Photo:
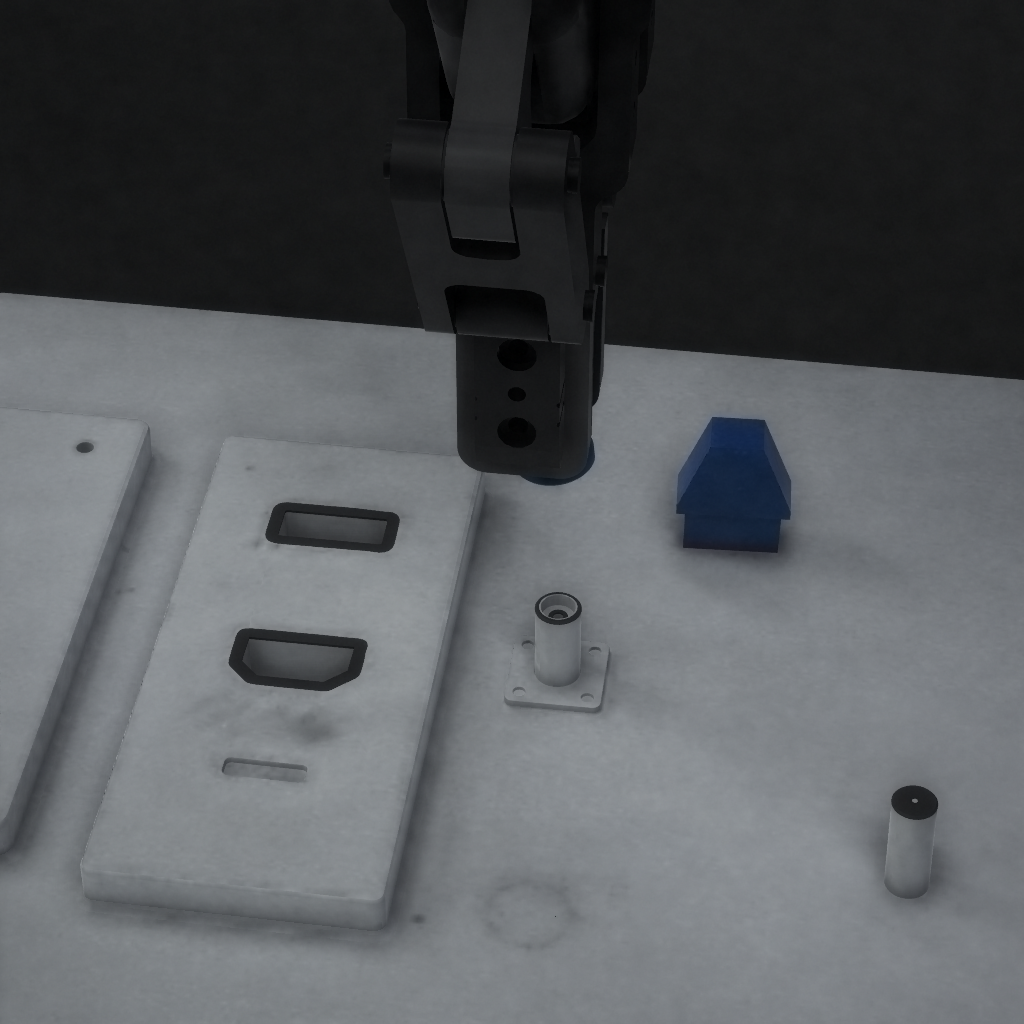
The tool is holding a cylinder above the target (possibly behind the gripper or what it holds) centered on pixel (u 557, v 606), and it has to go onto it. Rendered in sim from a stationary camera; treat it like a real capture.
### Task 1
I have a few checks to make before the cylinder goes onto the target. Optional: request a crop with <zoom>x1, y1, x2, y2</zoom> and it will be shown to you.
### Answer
<zoom>420, 410, 680, 670</zoom>
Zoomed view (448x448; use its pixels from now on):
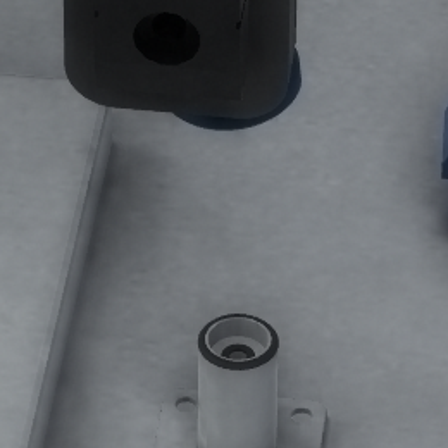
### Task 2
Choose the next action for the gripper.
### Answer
Tilt the cylinder's top 8° right, pivoting on its leading end. Shift the cylinder 1.2 mm right and 8.4 mm toward the camera. Then push it straight on.
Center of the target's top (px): [237, 338]
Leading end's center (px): [231, 89]
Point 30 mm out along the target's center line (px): [243, 111]
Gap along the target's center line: 25.9 mm
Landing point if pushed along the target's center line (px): [226, 284]
